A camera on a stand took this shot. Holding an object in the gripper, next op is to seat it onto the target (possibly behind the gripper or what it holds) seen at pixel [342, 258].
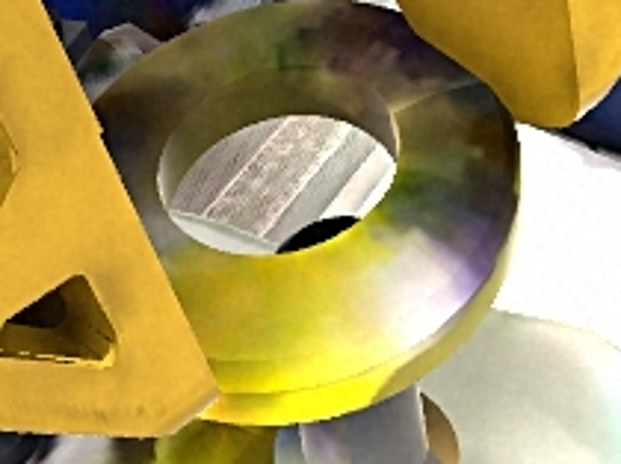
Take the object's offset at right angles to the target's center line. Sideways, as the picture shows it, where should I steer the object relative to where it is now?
Further right

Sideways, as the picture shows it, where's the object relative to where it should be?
Too far left

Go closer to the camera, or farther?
Closer.

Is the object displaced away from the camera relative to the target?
Yes

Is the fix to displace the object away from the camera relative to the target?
No

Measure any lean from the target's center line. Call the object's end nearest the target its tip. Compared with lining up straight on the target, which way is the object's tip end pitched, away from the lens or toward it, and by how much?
Away from the lens, 5°

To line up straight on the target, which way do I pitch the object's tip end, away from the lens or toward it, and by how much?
Toward the lens, 5°

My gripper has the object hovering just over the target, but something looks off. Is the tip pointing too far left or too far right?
Too far right.
